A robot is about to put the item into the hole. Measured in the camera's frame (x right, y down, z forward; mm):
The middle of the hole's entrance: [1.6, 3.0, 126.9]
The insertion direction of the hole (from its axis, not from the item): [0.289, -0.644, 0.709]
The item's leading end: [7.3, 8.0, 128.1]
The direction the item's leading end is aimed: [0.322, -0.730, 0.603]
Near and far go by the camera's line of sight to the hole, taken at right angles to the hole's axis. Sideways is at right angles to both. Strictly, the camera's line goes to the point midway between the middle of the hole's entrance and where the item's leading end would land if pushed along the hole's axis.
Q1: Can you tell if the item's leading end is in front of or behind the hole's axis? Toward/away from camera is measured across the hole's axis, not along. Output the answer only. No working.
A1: Behind

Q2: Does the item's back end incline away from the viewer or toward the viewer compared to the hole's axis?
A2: Away

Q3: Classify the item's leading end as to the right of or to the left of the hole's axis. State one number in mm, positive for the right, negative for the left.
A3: 7

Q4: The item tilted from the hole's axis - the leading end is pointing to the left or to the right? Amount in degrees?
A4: 0°
